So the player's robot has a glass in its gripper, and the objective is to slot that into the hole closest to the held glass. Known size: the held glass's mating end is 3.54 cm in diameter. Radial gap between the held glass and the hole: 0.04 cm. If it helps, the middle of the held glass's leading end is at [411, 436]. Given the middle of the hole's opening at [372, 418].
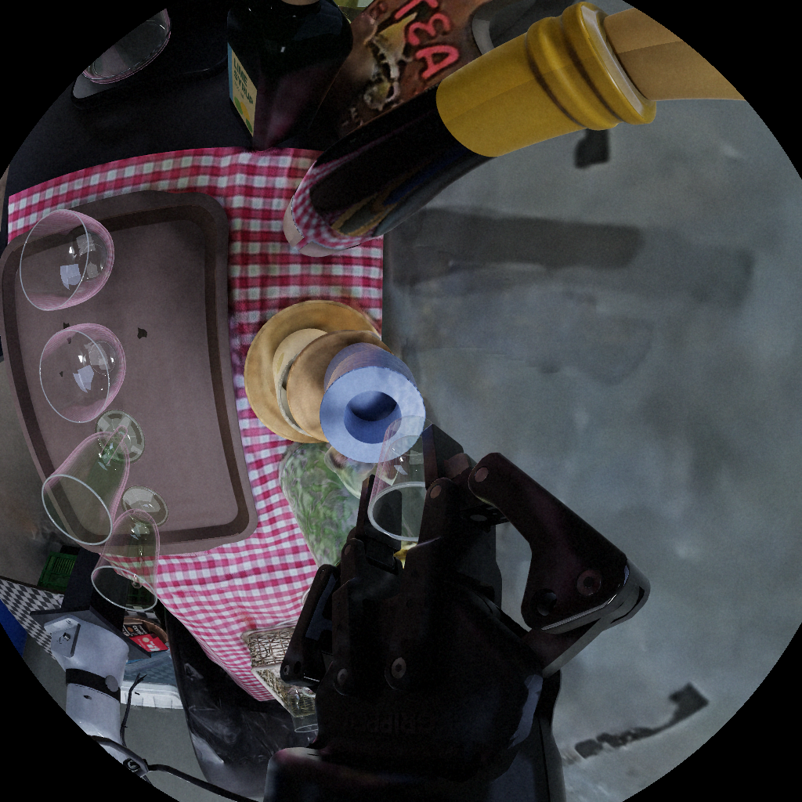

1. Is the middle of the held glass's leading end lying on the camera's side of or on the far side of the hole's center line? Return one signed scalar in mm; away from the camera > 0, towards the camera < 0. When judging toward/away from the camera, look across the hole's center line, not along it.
3.3
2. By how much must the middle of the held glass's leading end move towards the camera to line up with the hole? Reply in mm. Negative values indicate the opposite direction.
3.3
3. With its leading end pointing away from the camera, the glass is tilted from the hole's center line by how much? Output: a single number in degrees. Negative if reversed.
-7
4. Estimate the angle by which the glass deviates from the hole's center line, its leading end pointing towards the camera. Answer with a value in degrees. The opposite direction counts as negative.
7
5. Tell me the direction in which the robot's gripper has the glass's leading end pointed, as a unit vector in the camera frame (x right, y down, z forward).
[0.01, -0.50, 0.87]
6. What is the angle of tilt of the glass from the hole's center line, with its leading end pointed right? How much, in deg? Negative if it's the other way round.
7
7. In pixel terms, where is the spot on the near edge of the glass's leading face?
[409, 414]
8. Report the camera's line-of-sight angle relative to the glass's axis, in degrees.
36°
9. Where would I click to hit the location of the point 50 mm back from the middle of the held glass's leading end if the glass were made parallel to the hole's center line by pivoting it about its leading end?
[426, 492]
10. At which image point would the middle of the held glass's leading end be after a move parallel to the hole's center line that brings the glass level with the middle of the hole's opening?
[407, 418]
